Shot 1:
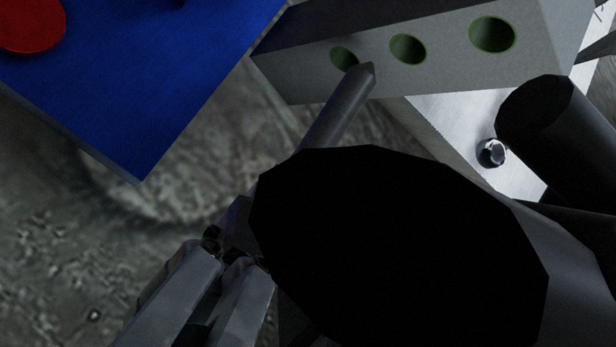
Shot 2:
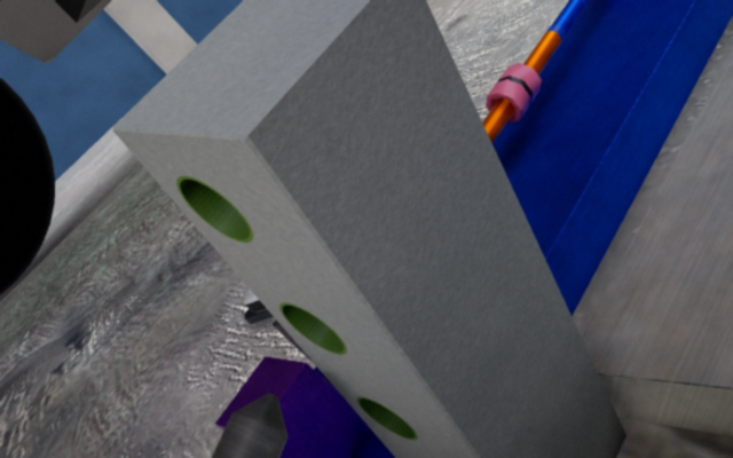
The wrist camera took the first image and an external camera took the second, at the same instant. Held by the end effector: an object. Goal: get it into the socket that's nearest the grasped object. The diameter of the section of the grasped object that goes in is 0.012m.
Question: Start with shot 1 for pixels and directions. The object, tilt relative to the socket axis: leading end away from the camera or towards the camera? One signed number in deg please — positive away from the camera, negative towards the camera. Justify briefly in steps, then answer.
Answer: Leading end at (371, 62)
30 mm back along its center line: (330, 126)
If it were straight, that would be at (334, 120)
The difference has a component of 9.1 px away from the camera
At about 1.38 px/mm, that's 9.1 / 1.38 = 6.6 mm
Its rear end leans asin(6.6 / 30) = 13° that way, so its leading end points towards the camera
So: -13
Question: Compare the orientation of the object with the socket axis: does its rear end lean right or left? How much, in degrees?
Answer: Left, 1°
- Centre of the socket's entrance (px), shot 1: (408, 49)
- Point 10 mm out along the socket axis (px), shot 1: (397, 67)
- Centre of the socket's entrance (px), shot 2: (312, 329)
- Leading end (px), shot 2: (273, 395)
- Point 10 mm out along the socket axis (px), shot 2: (282, 370)
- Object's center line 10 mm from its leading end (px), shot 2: (252, 443)
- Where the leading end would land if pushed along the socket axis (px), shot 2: (310, 343)
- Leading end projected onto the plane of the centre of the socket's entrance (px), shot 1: (385, 40)
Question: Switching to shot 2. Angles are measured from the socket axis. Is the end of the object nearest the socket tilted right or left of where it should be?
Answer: left
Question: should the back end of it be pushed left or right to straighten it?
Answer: left
